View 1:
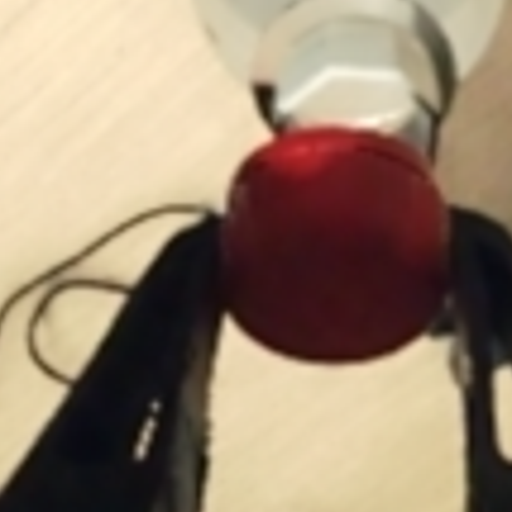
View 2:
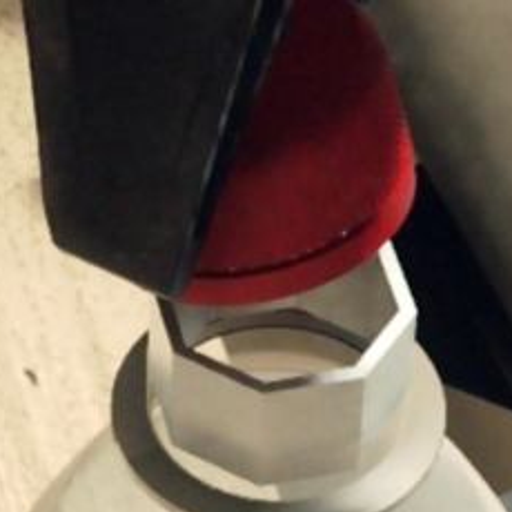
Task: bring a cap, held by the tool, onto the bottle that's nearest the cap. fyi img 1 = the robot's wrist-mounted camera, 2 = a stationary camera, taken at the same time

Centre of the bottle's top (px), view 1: [357, 140]
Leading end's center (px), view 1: [334, 199]
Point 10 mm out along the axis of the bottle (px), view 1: [359, 184]
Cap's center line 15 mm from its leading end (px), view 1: [334, 294]
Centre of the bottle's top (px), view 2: [281, 294]
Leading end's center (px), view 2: [255, 201]
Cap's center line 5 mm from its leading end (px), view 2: [246, 159]
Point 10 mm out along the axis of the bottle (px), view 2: [283, 220]
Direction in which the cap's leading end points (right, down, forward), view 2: [0.16, 0.72, 0.68]
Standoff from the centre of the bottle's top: 7.3 mm
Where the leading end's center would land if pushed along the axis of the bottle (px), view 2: [254, 255]
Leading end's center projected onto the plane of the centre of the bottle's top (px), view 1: [333, 168]
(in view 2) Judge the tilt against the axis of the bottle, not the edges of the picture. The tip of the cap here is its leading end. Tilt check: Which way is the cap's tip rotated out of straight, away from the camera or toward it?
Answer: The tip is rotated 7° toward the camera.
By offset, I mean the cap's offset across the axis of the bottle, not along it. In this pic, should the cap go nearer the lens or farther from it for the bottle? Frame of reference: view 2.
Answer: Nearer
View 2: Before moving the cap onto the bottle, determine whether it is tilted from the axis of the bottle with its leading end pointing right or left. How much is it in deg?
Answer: Right, 12°
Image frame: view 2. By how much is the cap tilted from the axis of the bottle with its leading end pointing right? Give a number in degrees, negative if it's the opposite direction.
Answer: +12
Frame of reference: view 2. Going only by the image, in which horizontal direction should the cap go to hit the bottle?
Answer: Rightward
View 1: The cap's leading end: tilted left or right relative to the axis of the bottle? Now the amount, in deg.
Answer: Right, 1°
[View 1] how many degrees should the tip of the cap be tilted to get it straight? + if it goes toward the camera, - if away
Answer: -13°
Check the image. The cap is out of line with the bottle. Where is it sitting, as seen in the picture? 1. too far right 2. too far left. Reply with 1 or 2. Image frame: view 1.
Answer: 2
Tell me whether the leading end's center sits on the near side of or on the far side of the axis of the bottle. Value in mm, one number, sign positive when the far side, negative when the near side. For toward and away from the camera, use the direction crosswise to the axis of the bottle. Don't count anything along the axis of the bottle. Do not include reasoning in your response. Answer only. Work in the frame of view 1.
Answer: +4.6
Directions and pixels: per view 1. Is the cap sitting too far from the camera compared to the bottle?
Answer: Yes
